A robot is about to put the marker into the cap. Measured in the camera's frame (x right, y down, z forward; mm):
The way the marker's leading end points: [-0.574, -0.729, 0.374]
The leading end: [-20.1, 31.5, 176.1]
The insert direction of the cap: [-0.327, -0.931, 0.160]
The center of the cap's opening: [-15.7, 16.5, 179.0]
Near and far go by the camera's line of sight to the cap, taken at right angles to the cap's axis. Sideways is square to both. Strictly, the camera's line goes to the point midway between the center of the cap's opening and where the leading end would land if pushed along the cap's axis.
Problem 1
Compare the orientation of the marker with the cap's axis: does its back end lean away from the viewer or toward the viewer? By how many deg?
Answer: 16° toward
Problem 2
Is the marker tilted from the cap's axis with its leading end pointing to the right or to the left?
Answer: Left
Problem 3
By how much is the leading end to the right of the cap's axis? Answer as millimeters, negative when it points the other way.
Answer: -9
